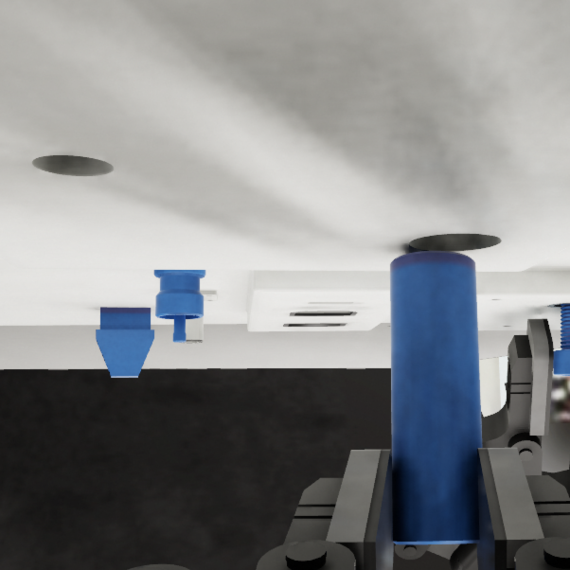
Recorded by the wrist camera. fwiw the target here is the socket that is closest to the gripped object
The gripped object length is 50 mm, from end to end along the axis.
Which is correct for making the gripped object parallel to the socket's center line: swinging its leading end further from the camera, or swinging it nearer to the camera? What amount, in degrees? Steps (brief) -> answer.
Leading end at [432, 262]
50 mm back along its center line: [437, 541]
If it were straight, that would be at [441, 539]
The difference has a component of 4.4 px nearer to the camera
At about 0.79 px/mm, that's 4.4 / 0.79 = 5.6 mm
Its rear end leans asin(5.6 / 50) = 6° that way, so its leading end points further from the camera
So: 6° nearer

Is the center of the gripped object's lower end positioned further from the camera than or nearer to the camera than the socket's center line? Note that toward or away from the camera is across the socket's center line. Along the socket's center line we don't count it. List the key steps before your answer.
Leading end at [432, 262], socket at [455, 243]
Gap along the axis ≈ 2.9 mm
Pushed straight in, it lands at [432, 247]
Its miss has a component of 3.2 px further from the camera
Scale that way ≈ 1.03 px/mm
Offset = 3.2 / 1.03 = 3.1 mm
So: Further

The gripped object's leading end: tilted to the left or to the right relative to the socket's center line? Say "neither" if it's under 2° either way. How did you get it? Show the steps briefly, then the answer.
Leading end at [432, 262]
50 mm back along its center line: [437, 541]
If it were straight, that would be at [441, 539]
The difference has a component of 3.2 px to the left
At about 5.72 px/mm, that's 3.2 / 5.72 = 0.6 mm
Its rear end leans asin(0.6 / 50) = 1° that way, so its leading end points to the right
So: neither

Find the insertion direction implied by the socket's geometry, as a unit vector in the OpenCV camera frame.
[-0.03, -0.99, 0.15]

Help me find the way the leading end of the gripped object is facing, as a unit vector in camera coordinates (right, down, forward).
[-0.02, -0.97, 0.26]
